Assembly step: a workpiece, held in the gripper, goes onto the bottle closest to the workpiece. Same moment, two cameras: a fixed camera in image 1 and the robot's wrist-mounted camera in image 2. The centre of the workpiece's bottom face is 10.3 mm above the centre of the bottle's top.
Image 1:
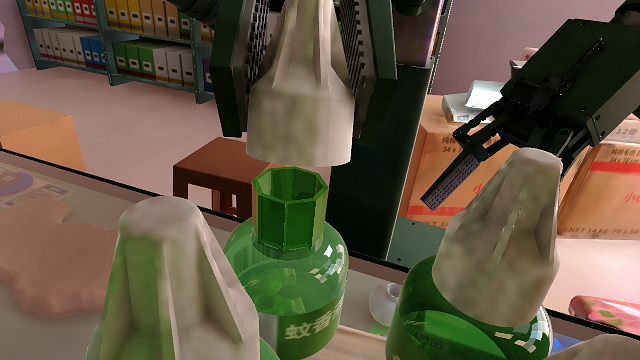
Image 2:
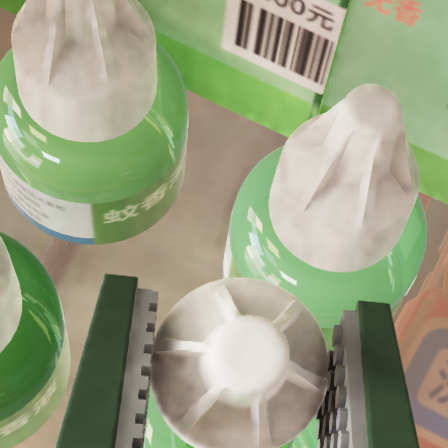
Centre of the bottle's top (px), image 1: (290, 183)
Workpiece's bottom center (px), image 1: (298, 155)
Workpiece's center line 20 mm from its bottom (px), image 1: (304, 76)
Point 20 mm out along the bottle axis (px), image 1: (294, 115)
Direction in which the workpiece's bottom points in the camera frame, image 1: [-0.09, 0.96, 0.26]
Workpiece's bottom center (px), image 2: (235, 372)
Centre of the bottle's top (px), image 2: (240, 409)
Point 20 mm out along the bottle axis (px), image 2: (250, 373)
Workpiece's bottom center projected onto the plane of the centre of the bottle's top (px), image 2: (231, 390)
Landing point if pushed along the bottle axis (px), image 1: (296, 189)
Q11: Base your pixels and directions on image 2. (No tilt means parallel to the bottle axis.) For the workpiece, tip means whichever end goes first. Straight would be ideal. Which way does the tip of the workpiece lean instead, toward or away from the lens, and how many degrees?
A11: Away from the lens, 13.9°
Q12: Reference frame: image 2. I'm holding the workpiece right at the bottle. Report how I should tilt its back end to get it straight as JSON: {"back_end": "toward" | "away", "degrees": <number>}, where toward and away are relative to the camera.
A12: {"back_end": "away", "degrees": 13.9}
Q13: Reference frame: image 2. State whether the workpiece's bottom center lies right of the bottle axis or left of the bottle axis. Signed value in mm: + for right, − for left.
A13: -2.2
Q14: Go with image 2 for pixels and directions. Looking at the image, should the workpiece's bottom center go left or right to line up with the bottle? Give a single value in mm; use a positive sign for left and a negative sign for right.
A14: -2.2
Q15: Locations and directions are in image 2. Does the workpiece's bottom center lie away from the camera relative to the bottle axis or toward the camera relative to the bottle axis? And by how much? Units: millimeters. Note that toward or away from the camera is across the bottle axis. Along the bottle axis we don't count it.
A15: 2.7 mm away
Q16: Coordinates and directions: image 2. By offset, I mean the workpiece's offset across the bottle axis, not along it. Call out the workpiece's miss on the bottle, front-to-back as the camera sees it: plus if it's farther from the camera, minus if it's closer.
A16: +2.7 mm
